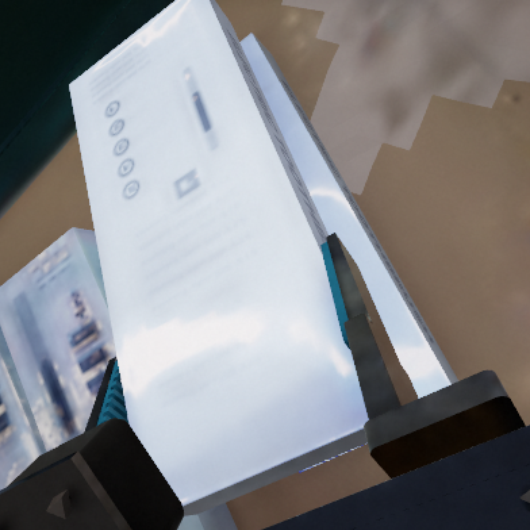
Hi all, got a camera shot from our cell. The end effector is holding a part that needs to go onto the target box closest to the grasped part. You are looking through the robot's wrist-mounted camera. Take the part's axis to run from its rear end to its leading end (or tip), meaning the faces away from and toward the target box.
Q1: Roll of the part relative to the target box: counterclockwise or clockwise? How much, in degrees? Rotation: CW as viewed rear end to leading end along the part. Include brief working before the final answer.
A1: Across its leading end, its midline runs from (141, 270) to (300, 173)
Matched to the target box, that would run from (142, 271) to (300, 172)
So it's rolled about 1° clockwise
Final answer: 1° clockwise
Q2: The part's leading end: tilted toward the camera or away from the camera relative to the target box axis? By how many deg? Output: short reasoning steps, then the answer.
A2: Leading end at (216, 224)
20 mm back along its center line: (191, 205)
If it were straight, that would be at (193, 218)
The difference has a component of 6.0 px away from the camera
At about 2.02 px/mm, that's 6.0 / 2.02 = 3.0 mm
Its rear end leans asin(3.0 / 20) = 9° that way, so its leading end points toward the camera
Final answer: 9° toward
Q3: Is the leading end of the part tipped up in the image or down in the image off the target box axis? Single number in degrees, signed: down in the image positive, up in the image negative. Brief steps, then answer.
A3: Leading end at (216, 224)
20 mm back along its center line: (191, 205)
If it were straight, that would be at (193, 218)
The difference has a component of 11.7 px up in the image
At about 2.4 px/mm, that's 11.7 / 2.4 = 4.9 mm
Its rear end leans asin(4.9 / 20) = 14° that way, so its leading end points down in the image
Final answer: 14
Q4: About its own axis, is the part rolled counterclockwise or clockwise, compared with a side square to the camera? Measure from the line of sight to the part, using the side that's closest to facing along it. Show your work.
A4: Across its leading end, its midline runs from (141, 270) to (300, 173)
Square to the camera, that would run from (159, 303) to (275, 145)
So it's rolled about 28° clockwise
Final answer: clockwise
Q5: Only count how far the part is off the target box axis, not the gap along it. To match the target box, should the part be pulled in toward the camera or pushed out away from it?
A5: Pulled in
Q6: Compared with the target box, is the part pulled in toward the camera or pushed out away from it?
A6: Pushed out
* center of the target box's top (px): (274, 242)
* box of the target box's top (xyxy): [135, 30, 463, 474]
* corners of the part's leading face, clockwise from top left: (107, 115), (231, 23), (416, 422), (196, 515)
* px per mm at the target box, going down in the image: 1.9
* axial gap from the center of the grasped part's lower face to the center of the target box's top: 47.1 mm
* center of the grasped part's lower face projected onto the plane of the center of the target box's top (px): (260, 236)
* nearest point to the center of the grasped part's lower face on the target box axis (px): (232, 232)
